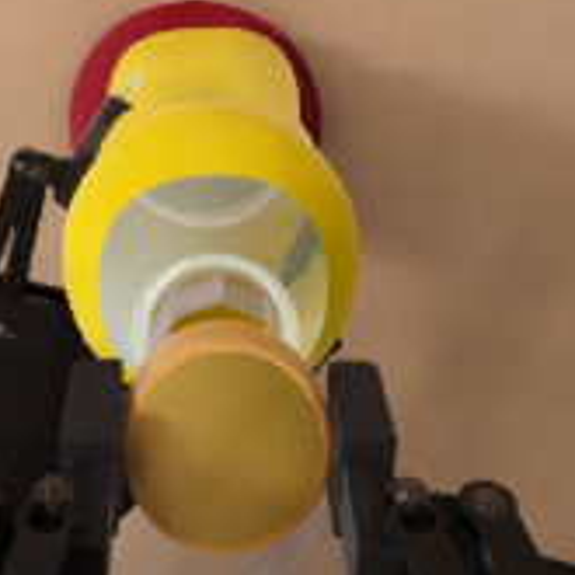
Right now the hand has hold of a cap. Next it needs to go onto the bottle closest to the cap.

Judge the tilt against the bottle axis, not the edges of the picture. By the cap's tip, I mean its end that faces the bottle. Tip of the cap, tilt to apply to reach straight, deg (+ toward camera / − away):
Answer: 12°

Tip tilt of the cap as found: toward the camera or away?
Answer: As found, the tip is tilted 12° away from the camera.
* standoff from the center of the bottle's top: 27.9 mm
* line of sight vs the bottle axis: 23°
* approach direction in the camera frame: [-0.02, -0.13, 0.99]
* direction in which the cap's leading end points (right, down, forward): [-0.03, 0.08, 1.00]
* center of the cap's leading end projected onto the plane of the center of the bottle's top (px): (218, 350)
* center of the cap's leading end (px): (223, 421)

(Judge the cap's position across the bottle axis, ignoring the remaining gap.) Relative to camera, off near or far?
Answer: Near

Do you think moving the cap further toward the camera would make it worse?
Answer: Yes
